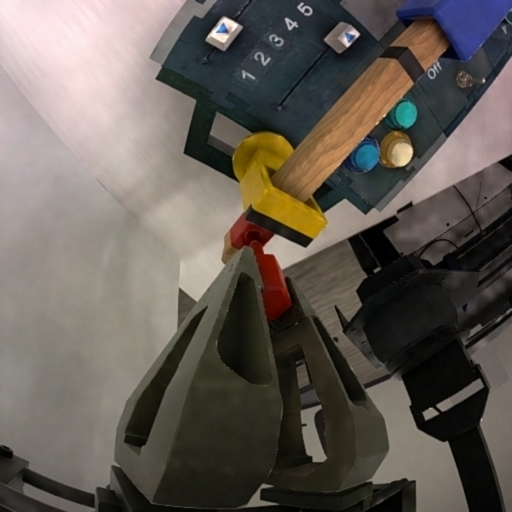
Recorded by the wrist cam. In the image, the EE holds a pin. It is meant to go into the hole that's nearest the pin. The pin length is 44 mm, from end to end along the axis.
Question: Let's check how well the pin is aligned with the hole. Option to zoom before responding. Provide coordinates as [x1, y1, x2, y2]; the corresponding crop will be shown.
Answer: [210, 210, 310, 310]
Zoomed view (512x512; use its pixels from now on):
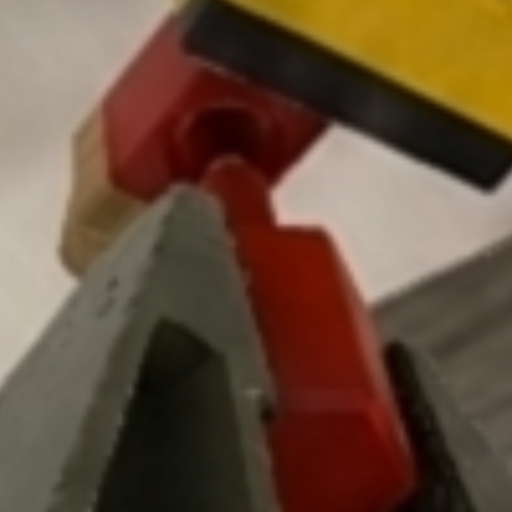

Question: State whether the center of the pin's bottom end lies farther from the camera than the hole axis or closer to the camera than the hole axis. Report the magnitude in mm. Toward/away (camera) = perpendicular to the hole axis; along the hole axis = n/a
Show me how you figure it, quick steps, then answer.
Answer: Leading end at (227, 168), hole at (226, 150)
Gap along the axis ≈ 6.3 mm
Pushed straight in, it lands at (220, 129)
Its miss has a component of 21.9 px closer to the camera
Scale that way ≈ 7.72 px/mm
Offset = 21.9 / 7.72 = 2.8 mm
Answer: closer, 2.8 mm

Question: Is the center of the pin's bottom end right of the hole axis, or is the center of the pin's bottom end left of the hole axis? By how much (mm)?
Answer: left, 0.2 mm

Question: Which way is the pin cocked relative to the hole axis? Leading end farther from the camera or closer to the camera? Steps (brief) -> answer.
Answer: Leading end at (227, 168)
30 mm back along its center line: (264, 365)
If it were straight, that would be at (270, 403)
The difference has a component of 35.6 px closer to the camera
At about 8.22 px/mm, that's 35.6 / 8.22 = 4.3 mm
Its back end leans asin(4.3 / 30) = 8° that way, so its leading end points farther from the camera
Answer: farther

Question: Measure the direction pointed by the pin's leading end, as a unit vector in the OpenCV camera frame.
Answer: [-0.10, -0.55, 0.83]

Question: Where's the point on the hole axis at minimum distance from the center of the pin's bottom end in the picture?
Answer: (233, 190)
